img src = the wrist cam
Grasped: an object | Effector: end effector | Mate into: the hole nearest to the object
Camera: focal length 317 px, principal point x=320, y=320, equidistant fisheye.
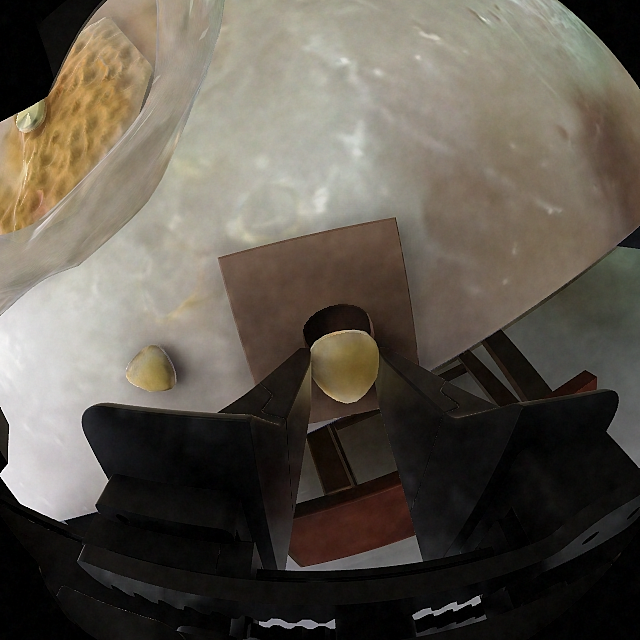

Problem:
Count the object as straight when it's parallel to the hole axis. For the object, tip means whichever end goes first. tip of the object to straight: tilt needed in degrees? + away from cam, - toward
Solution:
+11°
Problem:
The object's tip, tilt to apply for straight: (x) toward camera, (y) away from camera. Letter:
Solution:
y
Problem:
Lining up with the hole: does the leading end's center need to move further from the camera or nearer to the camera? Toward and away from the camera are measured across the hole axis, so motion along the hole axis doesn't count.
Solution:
Nearer
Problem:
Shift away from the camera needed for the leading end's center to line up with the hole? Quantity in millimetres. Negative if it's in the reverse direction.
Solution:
-5
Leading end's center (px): x=345, y=359
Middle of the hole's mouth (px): x=340, y=343
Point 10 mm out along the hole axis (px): x=343, y=352
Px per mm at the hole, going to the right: 2.7
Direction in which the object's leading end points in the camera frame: [-0.03, -0.44, 0.90]
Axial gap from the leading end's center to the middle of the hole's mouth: 5 mm
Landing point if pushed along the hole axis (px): x=343, y=354
